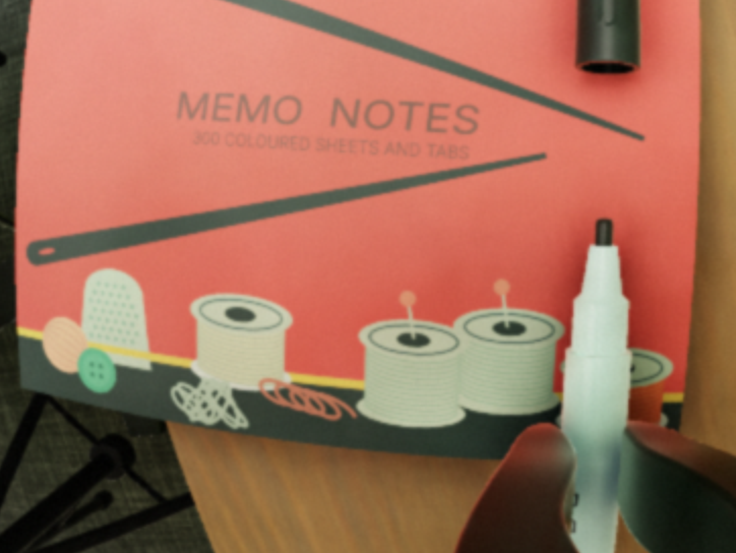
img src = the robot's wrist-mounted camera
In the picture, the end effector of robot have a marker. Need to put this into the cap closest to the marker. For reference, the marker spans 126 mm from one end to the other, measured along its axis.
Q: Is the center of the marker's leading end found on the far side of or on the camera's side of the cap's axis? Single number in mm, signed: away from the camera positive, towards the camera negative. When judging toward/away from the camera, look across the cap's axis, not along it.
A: -2.3

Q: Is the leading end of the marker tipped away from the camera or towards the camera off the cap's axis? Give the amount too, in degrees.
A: 0 degrees

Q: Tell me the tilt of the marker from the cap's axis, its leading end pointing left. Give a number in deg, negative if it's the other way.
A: 1

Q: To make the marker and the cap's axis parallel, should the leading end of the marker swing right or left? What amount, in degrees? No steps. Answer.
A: right, 1 degree

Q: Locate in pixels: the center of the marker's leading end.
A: (604, 218)

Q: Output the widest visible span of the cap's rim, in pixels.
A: 54 px

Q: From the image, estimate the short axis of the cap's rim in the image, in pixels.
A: 11 px

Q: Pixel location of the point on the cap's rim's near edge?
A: (607, 62)

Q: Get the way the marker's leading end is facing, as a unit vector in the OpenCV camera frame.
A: [0.04, -1.00, 0.08]

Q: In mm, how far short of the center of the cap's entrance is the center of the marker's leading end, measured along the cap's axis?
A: 33.4 mm

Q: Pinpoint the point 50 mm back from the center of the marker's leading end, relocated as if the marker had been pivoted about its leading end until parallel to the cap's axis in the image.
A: (588, 439)

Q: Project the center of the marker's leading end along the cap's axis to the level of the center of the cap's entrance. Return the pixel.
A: (609, 66)

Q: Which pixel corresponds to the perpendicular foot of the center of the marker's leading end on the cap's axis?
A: (602, 218)
